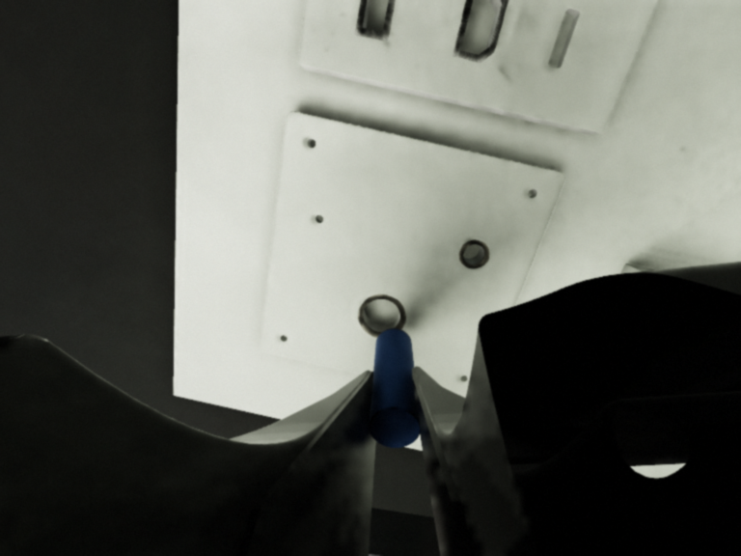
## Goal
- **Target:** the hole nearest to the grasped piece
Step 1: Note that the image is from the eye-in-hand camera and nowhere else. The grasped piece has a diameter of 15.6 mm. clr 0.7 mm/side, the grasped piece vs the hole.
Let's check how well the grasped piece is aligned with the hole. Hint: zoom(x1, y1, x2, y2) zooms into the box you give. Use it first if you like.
zoom(300, 280, 500, 480)
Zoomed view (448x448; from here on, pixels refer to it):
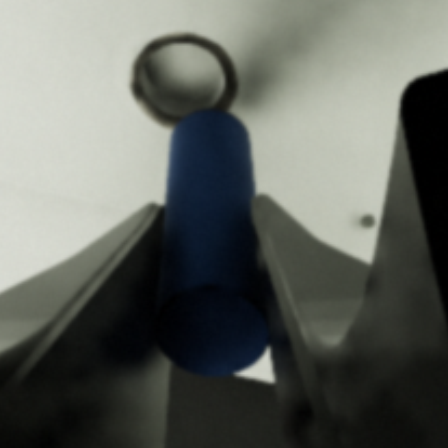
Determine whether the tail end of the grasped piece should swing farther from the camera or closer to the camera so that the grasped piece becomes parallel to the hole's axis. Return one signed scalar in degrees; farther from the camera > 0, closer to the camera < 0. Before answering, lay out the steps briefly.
If it were straight, the grasped piece would be seen about 30° from end-on
It's seen about 31° from end-on
Its tail end leans 31 - 30 = 1° farther from the camera, so its leading end points closer to the camera
So: -1
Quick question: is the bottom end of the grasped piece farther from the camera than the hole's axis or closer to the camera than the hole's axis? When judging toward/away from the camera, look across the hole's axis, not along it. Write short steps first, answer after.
Leading end at (210, 142), hole at (182, 81)
Gap along the axis ≈ 11.5 mm
Pushed straight in, it lands at (210, 114)
Its miss has a component of 31.7 px farther from the camera
Scale that way ≈ 4.32 px/mm
Offset = 31.7 / 4.32 = 7.3 mm
So: Farther
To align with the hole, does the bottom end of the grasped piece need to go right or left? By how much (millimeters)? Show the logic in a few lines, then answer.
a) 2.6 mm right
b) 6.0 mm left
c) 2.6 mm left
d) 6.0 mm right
Leading end at (210, 142), hole at (182, 81)
Gap along the axis ≈ 11.5 mm
Pushed straight in, it lands at (210, 114)
Its miss has a component of 28.9 px right
Scale that way ≈ 4.82 px/mm
Offset = 28.9 / 4.82 = 6.0 mm
So: b
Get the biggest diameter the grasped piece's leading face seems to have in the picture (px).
80 px
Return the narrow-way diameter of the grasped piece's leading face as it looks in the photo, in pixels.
70 px
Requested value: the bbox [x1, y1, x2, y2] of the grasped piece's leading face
[170, 107, 250, 177]
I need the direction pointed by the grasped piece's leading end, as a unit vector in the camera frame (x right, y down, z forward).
[0.06, -0.34, 0.94]
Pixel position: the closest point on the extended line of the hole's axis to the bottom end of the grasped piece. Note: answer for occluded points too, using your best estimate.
(180, 107)
